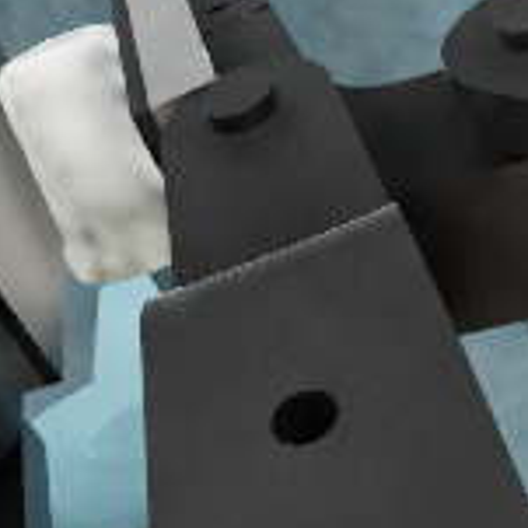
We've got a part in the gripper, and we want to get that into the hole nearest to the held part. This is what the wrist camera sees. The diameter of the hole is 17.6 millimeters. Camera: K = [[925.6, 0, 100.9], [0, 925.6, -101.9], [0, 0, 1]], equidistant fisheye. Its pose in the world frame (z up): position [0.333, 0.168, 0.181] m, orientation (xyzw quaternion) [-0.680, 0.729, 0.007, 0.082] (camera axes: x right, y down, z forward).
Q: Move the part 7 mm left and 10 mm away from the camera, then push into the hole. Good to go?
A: No. Tilt the part's tail end 10 deg away from the camera, pivoting on its leading end. Then make that move, and push it straight in.

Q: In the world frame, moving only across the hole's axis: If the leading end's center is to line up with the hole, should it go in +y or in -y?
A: +y

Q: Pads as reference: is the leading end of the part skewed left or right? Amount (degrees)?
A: 1 deg left

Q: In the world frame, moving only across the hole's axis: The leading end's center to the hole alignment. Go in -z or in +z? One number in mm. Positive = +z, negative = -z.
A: -8

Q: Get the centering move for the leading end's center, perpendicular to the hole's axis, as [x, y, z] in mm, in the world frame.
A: [-3.2, 8.6, -7.7]

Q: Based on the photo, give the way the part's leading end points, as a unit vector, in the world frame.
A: [-0.93, -0.33, -0.18]

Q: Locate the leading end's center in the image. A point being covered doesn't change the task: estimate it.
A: [144, 242]

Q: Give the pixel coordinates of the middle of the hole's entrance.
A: [157, 421]

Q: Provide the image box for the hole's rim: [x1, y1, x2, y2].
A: [89, 384, 226, 462]

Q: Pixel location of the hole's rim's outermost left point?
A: [89, 450]

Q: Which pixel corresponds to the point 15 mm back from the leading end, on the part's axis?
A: [85, 119]

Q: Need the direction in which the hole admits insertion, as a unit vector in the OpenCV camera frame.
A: [0.40, 0.90, -0.14]

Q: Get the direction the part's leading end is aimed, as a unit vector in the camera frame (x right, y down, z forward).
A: [0.41, 0.91, 0.04]

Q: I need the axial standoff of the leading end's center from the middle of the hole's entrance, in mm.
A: 24

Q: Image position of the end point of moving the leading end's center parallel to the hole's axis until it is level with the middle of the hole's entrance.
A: [229, 424]

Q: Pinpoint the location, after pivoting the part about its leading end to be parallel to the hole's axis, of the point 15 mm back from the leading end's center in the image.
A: [86, 114]

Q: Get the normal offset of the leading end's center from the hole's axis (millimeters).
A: 12
